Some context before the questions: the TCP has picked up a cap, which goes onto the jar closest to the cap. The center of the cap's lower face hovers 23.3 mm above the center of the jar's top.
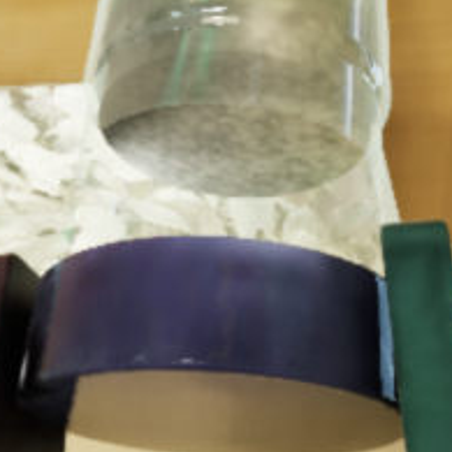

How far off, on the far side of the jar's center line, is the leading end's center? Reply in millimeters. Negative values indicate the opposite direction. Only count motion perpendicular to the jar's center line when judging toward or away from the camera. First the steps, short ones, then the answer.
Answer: Leading end at [223, 310], jar at [234, 134]
Gap along the axis ≈ 23.3 mm
Pushed straight on, it lands at [236, 146]
Its miss has a component of 11.5 px further from the camera
Scale that way ≈ 3.83 px/mm
Offset = 11.5 / 3.83 = 3.0 mm
So: 3.0
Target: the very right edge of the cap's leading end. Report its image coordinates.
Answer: [406, 323]
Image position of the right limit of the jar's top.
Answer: [370, 145]
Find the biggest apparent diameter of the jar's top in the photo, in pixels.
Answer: 275 px
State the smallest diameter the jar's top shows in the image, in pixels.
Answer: 146 px
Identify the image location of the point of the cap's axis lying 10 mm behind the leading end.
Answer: [217, 395]
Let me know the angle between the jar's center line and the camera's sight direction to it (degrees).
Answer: 58°
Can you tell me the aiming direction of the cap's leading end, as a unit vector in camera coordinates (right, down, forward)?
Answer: [0.05, -0.83, 0.55]
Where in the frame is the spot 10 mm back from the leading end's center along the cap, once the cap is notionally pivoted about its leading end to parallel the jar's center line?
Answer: [216, 395]
